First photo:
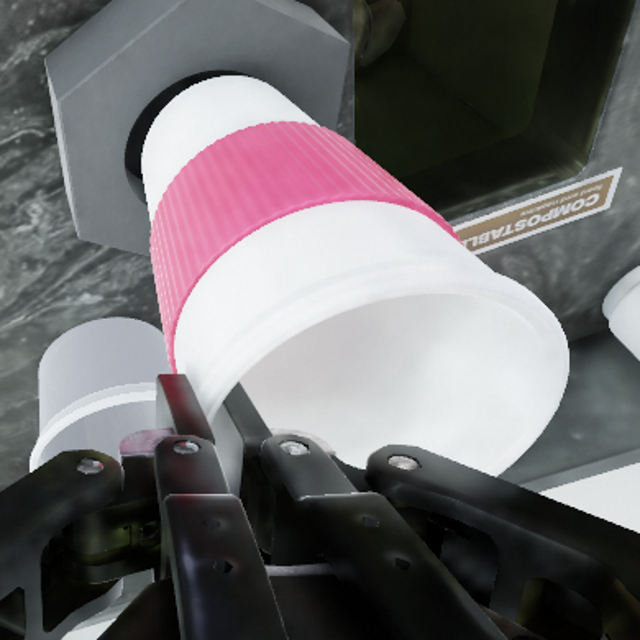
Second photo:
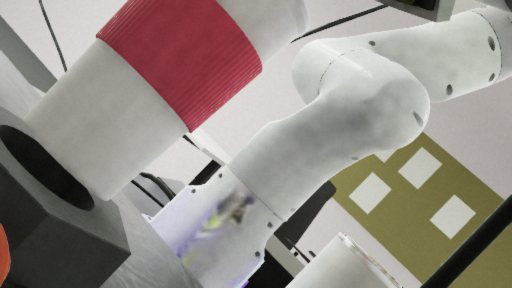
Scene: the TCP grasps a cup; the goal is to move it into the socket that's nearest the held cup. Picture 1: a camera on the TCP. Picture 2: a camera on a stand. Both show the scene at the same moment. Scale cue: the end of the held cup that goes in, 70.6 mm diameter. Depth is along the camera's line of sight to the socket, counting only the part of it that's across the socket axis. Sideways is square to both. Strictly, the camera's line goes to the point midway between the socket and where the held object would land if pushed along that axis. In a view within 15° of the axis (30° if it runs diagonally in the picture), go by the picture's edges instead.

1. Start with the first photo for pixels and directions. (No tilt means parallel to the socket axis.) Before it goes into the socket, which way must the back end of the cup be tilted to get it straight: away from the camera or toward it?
The back end must be tilted 8° away from the camera.
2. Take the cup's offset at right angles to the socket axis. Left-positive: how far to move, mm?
5 mm
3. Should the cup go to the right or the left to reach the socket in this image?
The left
